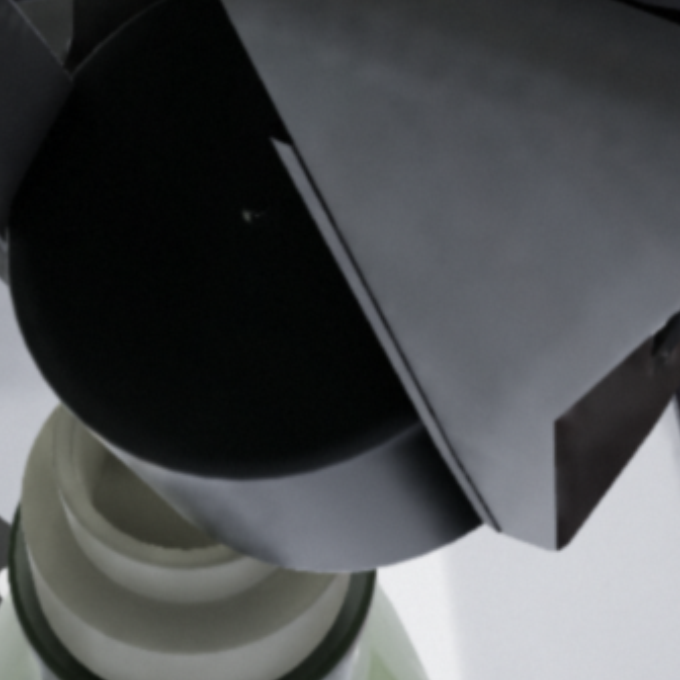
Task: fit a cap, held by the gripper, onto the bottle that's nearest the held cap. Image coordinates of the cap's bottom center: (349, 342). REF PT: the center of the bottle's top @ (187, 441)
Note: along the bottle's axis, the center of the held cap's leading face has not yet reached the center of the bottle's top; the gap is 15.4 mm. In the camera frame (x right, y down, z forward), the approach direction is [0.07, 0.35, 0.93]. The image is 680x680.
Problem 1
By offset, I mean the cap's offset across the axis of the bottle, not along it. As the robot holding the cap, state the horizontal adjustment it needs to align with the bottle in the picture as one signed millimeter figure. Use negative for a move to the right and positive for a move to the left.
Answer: +10.3 mm
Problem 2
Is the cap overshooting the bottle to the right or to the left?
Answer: right
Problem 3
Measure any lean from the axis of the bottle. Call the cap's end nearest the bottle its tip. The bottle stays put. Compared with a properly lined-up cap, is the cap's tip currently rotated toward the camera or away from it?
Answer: The tip is rotated 8° away from the camera.
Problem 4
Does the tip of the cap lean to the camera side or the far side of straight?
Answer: It leans to the far side, by 8°.
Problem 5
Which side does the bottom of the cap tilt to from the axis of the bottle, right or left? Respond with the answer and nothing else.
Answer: right
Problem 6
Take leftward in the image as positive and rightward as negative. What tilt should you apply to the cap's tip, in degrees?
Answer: 16°
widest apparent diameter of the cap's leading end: 489 px
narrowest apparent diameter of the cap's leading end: 439 px
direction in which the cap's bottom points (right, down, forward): [0.35, 0.22, 0.91]
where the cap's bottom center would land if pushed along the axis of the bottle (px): (336, 445)
